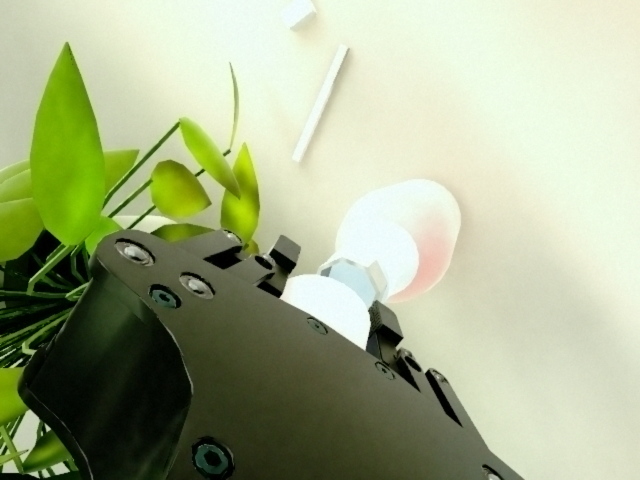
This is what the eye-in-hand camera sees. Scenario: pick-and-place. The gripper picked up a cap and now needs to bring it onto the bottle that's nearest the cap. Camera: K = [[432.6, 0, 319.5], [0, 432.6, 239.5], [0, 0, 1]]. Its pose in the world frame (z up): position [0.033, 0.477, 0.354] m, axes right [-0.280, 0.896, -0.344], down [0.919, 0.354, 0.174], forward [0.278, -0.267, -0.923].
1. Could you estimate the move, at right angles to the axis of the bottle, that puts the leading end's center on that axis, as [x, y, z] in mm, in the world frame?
[0.0, 0.1, 0.0]
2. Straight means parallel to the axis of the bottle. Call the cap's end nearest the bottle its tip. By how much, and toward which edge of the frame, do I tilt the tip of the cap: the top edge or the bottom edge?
20° toward the bottom edge
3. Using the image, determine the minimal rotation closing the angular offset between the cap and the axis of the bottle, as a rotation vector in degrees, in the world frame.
[11, -18, 0]
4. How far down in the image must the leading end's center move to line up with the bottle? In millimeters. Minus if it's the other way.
0.1
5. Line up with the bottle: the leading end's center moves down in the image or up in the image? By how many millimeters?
down, 0.1 mm
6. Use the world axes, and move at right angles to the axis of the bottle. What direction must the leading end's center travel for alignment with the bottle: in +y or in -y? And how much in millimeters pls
+y, 0.1 mm
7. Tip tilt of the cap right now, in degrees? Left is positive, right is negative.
+5°
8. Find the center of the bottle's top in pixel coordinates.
(344, 292)
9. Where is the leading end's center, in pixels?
(318, 317)
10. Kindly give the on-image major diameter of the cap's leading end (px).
104 px
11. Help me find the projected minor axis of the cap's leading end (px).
76 px
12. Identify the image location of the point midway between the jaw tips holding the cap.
(322, 299)
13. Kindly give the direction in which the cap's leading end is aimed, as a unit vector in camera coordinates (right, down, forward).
[0.24, -0.51, 0.83]
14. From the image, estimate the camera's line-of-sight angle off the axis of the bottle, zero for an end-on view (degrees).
24°
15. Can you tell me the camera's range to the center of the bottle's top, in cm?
14.9 cm
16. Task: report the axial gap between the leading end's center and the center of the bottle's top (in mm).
25.3 mm
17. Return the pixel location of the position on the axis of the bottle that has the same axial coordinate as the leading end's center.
(319, 317)
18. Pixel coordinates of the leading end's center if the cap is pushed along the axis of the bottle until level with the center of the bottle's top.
(344, 292)
